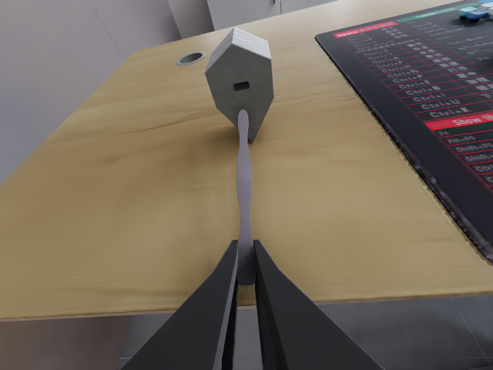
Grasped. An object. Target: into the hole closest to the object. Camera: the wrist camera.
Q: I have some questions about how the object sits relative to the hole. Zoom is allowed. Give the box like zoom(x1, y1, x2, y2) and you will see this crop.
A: zoom(190, 70, 290, 170)
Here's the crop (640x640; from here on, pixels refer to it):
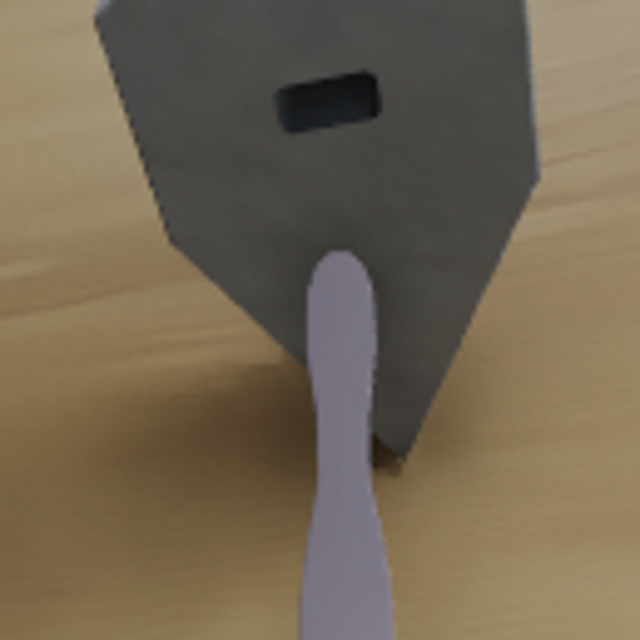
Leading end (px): (339, 253)
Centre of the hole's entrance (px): (327, 103)
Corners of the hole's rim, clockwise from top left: (271, 89), (374, 68), (383, 117), (282, 136)
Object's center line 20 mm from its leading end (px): (341, 380)
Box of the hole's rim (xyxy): [271, 68, 383, 136]
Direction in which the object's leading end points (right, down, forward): [-0.02, -0.90, 0.44]
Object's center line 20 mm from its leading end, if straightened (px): (335, 352)
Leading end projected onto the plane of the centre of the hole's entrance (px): (341, 173)

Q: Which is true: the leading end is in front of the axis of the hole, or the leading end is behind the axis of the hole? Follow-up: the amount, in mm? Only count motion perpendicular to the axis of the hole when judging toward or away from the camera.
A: 9 mm behind

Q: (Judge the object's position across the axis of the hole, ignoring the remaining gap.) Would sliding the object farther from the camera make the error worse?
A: Yes

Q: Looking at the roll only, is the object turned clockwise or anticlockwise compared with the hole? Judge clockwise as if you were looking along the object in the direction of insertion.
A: Clockwise

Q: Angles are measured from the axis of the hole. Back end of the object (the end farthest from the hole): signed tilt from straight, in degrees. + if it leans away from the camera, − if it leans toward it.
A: 11°

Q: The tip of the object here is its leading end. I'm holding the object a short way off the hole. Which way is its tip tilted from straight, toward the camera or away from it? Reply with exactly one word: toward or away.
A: toward

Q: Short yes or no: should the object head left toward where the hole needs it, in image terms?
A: Yes

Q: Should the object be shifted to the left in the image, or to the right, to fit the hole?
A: It should be shifted to the left.

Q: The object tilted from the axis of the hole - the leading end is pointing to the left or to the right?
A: Left

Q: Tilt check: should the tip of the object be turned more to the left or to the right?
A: right
